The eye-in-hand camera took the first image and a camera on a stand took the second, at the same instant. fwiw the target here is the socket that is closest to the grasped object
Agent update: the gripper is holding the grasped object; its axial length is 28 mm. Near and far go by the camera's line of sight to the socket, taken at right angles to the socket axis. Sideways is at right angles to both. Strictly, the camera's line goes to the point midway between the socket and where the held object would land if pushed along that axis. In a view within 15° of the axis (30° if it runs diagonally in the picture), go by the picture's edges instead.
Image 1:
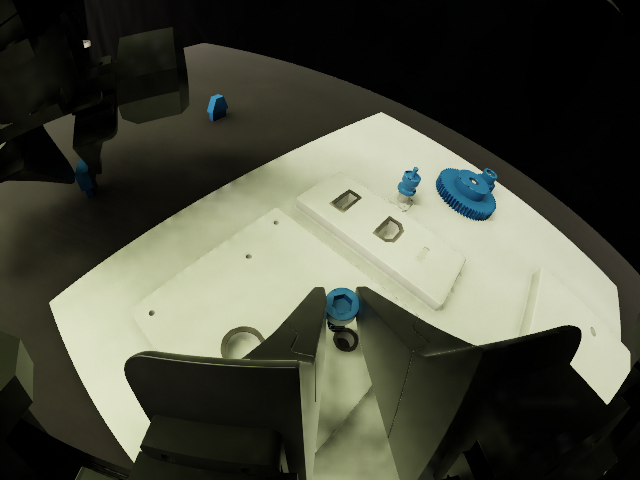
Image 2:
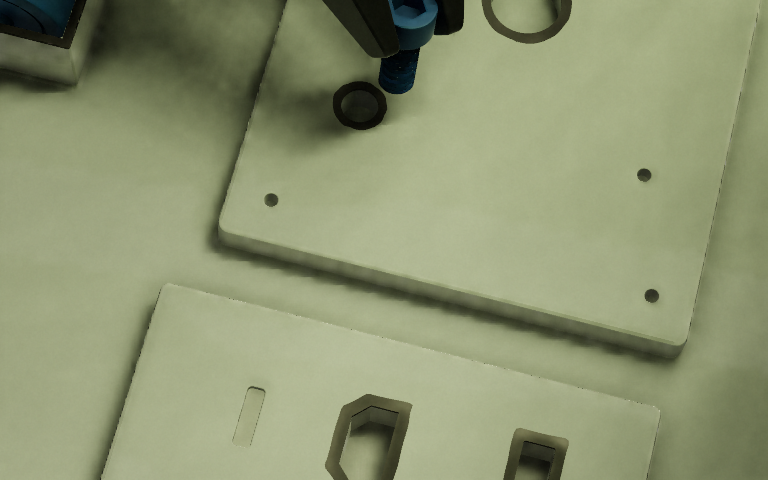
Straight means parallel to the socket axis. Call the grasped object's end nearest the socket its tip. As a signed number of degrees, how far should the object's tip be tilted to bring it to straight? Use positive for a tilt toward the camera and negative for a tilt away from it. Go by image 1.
+10°
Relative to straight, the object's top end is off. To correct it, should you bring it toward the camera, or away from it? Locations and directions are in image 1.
away
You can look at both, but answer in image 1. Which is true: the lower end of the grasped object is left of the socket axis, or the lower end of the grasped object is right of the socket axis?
left
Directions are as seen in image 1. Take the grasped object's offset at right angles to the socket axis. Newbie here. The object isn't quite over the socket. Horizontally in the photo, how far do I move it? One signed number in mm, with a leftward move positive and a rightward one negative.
-8.0 mm
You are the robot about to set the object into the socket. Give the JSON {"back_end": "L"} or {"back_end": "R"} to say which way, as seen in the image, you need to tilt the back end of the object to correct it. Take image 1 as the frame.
{"back_end": "R"}
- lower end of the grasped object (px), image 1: (336, 323)
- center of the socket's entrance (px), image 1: (345, 339)
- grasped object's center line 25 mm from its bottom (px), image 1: (341, 306)
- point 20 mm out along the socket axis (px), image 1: (357, 324)
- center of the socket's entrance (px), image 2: (359, 105)
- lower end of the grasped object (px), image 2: (396, 81)
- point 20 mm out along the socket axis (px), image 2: (362, 67)
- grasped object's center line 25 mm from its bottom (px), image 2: (407, 14)
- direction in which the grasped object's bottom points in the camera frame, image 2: [-0.10, 0.53, 0.84]
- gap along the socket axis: 12.3 mm
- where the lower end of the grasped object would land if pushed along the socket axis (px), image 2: (393, 104)
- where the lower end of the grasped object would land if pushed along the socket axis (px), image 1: (330, 333)
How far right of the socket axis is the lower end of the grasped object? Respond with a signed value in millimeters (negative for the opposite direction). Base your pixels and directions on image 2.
8.0
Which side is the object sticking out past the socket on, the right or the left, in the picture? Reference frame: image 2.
right
